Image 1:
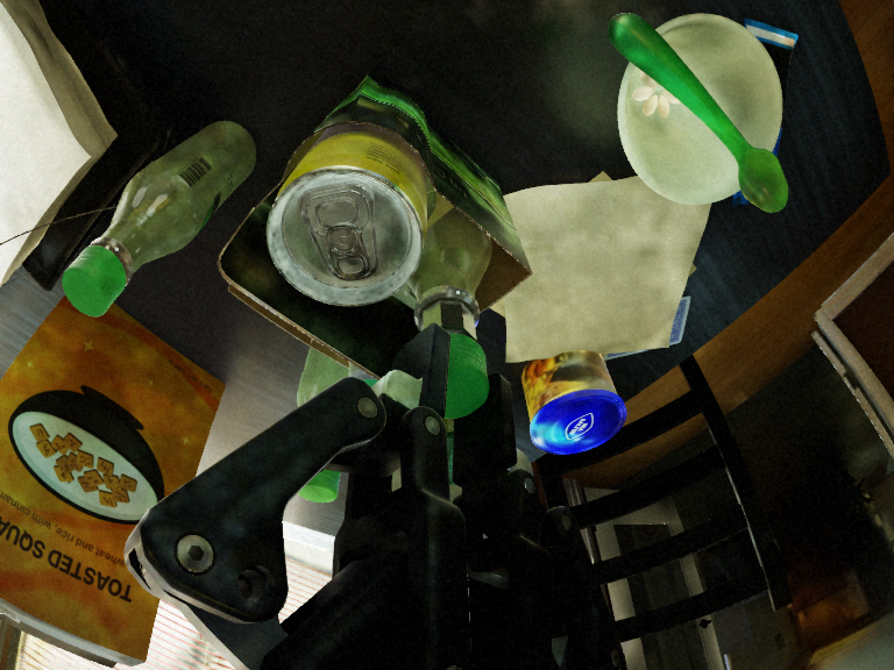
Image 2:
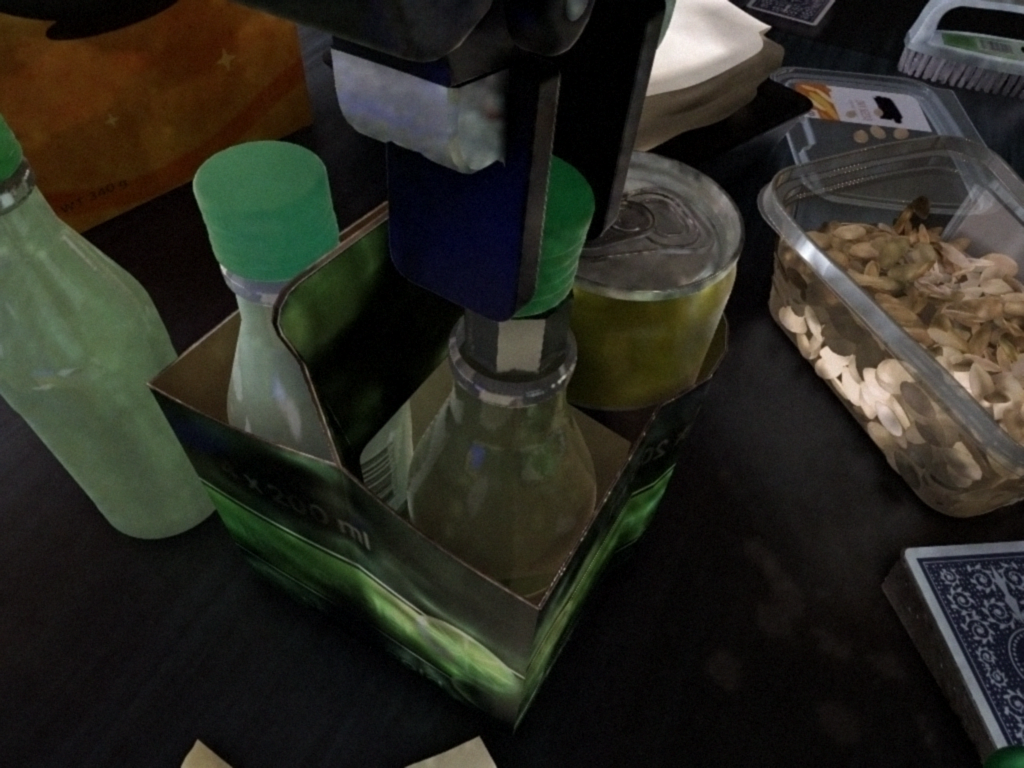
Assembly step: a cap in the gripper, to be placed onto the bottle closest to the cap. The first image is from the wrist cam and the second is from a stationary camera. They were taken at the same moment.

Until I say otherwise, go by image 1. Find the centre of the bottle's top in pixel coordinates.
(448, 346)
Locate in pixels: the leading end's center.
(449, 359)
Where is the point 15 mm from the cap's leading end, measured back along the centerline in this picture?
(451, 387)
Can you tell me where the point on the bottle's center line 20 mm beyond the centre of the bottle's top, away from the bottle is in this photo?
(451, 389)
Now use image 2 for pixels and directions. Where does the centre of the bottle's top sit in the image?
(518, 281)
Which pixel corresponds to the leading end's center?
(498, 271)
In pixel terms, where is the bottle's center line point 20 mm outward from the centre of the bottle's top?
(525, 185)
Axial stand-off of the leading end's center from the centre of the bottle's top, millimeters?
2.8 mm
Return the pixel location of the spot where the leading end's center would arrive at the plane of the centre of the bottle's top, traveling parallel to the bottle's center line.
(497, 283)
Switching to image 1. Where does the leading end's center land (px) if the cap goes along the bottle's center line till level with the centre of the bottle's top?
(448, 354)
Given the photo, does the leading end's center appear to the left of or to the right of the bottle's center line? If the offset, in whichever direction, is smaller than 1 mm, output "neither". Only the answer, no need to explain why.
neither
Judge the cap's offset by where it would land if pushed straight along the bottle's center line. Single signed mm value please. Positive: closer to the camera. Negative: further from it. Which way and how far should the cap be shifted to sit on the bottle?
3.7
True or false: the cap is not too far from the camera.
False
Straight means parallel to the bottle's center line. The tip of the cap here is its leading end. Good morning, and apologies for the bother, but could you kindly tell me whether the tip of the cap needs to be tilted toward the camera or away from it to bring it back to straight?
Toward
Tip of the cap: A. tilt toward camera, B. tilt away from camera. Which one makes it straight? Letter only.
A
